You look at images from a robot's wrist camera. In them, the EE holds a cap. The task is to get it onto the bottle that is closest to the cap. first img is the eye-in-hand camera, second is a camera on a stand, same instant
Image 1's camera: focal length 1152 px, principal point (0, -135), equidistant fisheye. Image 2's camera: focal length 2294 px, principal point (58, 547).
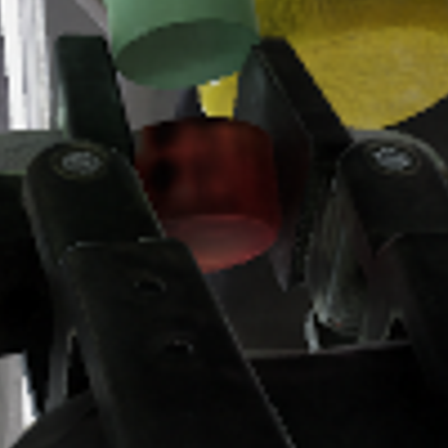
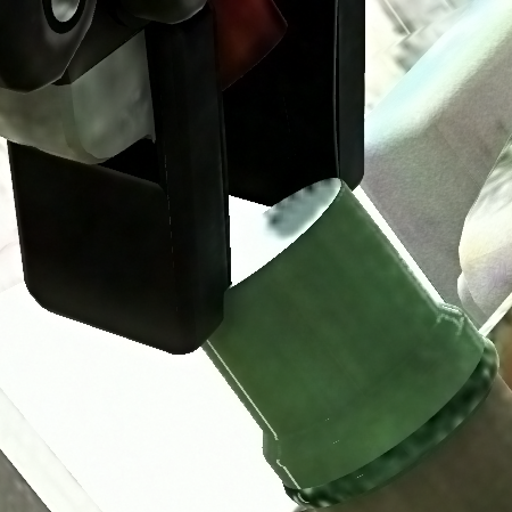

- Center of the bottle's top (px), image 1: (188, 56)
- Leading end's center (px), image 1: (185, 156)
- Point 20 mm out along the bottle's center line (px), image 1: (206, 185)
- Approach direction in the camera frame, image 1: [-0.05, -0.80, 0.60]
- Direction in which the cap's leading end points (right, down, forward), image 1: [-0.02, -0.76, 0.65]
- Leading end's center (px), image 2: (189, 89)
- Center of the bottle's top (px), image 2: (255, 242)
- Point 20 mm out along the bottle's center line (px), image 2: (138, 85)
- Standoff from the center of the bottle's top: 16.5 mm
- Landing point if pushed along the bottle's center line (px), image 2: (285, 219)
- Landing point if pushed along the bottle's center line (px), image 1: (170, 49)
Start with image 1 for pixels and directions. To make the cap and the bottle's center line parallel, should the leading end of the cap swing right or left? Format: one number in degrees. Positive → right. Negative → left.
-1
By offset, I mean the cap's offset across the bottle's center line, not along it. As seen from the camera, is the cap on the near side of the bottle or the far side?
near
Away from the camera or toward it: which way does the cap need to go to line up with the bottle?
away
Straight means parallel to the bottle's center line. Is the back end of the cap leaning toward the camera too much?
Yes
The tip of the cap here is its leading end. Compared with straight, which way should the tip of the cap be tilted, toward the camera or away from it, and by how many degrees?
Toward the camera, 4°
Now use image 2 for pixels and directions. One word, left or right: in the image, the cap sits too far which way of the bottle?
right
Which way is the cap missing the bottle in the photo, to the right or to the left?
It's missing it to the right.
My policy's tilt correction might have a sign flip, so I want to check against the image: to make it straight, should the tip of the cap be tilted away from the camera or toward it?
The tip should be tilted toward the camera.
